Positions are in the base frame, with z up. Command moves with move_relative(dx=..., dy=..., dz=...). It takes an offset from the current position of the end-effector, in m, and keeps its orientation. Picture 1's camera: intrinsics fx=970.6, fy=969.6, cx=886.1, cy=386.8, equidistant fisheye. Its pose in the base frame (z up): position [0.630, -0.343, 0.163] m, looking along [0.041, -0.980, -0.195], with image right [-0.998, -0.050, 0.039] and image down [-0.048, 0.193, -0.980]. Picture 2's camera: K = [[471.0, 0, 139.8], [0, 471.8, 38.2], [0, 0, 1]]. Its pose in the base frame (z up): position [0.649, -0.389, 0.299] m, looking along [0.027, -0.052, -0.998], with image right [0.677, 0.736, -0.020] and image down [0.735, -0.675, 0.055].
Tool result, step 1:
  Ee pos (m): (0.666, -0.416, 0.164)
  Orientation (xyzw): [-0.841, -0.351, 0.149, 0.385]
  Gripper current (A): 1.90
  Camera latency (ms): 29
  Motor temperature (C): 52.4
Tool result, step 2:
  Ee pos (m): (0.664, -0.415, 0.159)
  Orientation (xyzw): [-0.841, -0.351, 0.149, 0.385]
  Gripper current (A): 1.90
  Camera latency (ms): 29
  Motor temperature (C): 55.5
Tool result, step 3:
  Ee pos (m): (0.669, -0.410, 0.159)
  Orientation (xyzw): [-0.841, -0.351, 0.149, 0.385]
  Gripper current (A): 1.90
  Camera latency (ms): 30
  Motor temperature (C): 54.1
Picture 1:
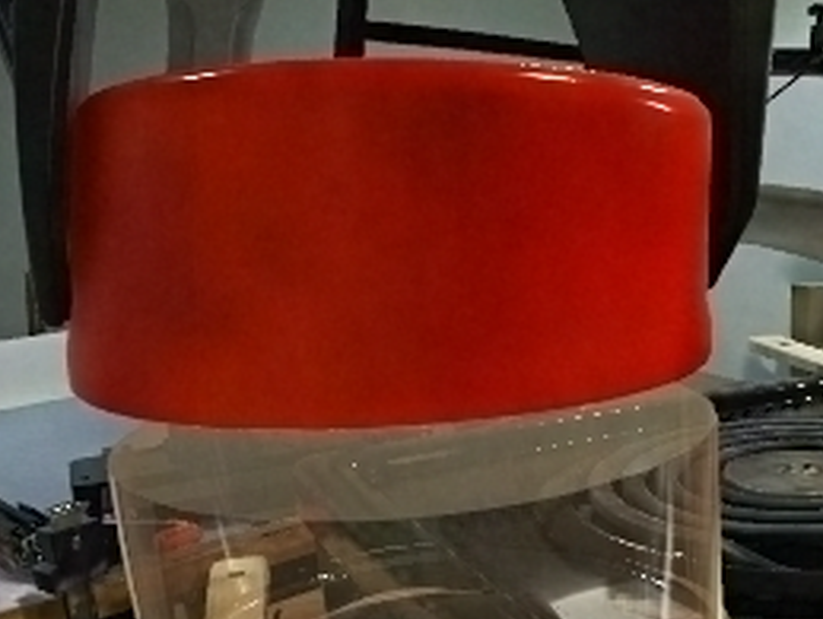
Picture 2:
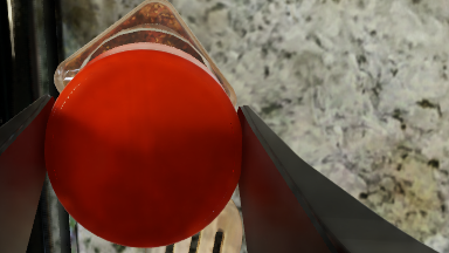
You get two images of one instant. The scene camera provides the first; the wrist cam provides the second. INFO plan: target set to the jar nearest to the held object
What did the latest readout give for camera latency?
30 ms
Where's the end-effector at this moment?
(0.669, -0.410, 0.159)
